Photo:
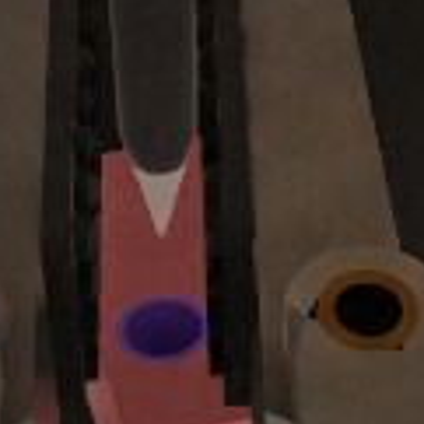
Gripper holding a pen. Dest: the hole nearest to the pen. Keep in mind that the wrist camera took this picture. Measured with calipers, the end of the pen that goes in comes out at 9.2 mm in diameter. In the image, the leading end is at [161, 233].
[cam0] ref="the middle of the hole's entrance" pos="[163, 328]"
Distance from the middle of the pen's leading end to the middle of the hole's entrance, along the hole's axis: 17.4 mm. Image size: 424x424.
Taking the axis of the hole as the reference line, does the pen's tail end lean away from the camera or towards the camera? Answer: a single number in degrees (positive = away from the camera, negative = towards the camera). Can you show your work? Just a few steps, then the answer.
If it were straight, the pen would be seen about 51° from end-on
It's seen about 39° from end-on
Its tail end leans 51 - 39 = 12° towards the camera, so its leading end points away from the camera
Answer: -12

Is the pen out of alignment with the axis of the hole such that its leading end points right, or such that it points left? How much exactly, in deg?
left, 3 degrees
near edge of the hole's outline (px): [166, 356]
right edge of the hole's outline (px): [203, 324]
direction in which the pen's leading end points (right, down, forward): [0.06, 0.68, 0.73]
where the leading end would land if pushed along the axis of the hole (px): [174, 338]
